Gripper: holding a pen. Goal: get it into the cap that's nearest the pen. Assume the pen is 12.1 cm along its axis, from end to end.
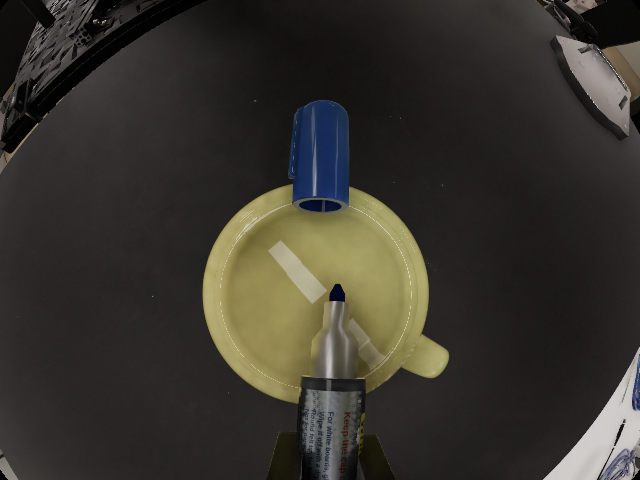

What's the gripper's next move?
Swing the pen's back end 18 deg farther from the camera, pivoting on its leading end. Shift the pen 6.1 mm left. Then push it straight in.
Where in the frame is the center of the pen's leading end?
(337, 283)
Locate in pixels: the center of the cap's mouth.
(320, 206)
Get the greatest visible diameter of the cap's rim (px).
42 px
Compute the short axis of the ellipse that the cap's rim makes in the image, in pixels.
12 px
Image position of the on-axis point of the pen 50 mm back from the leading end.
(328, 454)
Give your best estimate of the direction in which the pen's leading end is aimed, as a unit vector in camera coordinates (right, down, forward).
[0.06, -0.89, 0.45]
